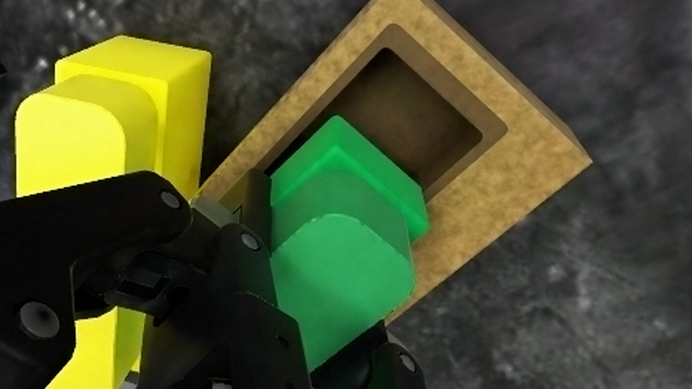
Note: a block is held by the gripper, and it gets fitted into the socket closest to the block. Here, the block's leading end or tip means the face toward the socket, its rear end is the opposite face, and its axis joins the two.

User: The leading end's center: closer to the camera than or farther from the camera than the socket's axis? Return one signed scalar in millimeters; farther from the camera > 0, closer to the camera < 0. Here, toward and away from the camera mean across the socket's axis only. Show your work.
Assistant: Leading end at [298, 226], socket at [346, 177]
Gap along the axis ≈ 3.9 mm
Pushed straight in, it lands at [300, 219]
Its miss has a component of 55.1 px farther from the camera
Scale that way ≈ 3.27 px/mm
Offset = 55.1 / 3.27 = 16.9 mm
So: 16.9
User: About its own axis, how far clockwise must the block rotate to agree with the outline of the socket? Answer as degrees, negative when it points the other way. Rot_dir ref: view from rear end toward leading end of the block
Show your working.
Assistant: Across its leading end, its midline runs from [254, 190] to [339, 259]
Matched to the socket, that would run from [253, 192] to [340, 258]
So it's rolled about 2° clockwise
So: -2
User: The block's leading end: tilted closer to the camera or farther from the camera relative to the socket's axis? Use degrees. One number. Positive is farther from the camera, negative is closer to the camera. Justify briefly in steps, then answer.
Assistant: If it were straight, the block would be seen about 29° from end-on
It's seen about 33° from end-on
Its rear end leans 33 - 29 = 4° farther from the camera, so its leading end points closer to the camera
So: -4
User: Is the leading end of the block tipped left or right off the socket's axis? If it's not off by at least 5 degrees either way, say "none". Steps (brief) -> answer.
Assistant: Leading end at [298, 226]
30 mm back along its center line: [289, 296]
If it were straight, that would be at [274, 285]
The difference has a component of 17.0 px right
At about 4.32 px/mm, that's 17.0 / 4.32 = 3.9 mm
Its rear end leans asin(3.9 / 30) = 7° that way, so its leading end points left
So: Left
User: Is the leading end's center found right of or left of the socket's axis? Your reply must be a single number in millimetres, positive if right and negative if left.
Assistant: -8.1
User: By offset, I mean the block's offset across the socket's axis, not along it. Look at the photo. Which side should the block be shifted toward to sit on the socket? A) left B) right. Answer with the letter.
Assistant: B
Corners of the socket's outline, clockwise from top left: [385, 44], [486, 136], [312, 289], [224, 212]
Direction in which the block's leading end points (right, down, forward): [0.10, -0.44, 0.89]
